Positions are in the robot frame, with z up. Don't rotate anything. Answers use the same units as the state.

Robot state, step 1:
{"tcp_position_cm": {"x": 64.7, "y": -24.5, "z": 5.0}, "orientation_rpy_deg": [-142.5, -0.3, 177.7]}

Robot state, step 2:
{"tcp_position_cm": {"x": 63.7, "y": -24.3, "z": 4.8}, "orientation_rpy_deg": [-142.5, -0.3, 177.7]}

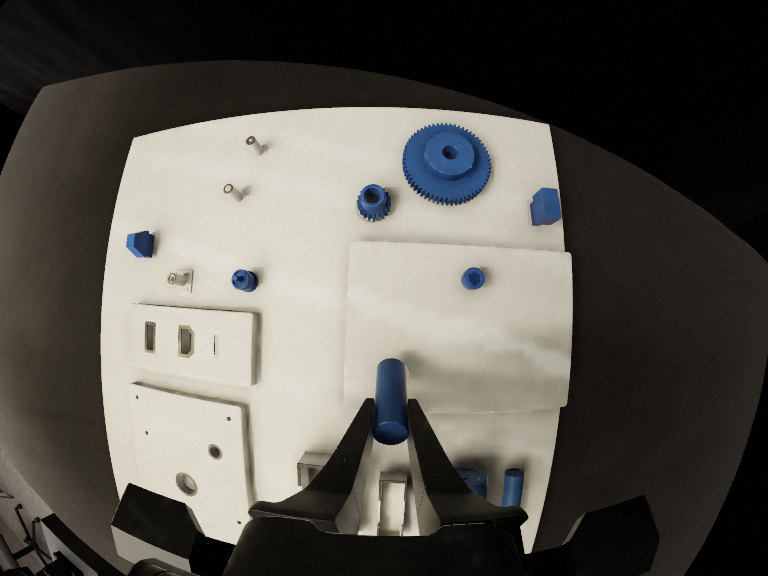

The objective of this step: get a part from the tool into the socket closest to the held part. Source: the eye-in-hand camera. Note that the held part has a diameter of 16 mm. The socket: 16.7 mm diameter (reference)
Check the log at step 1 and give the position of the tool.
{"x": 64.7, "y": -24.5, "z": 5.0}
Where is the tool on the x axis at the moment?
63.7 cm
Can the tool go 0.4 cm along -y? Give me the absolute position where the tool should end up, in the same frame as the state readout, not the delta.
{"x": 63.7, "y": -24.7, "z": 4.8}
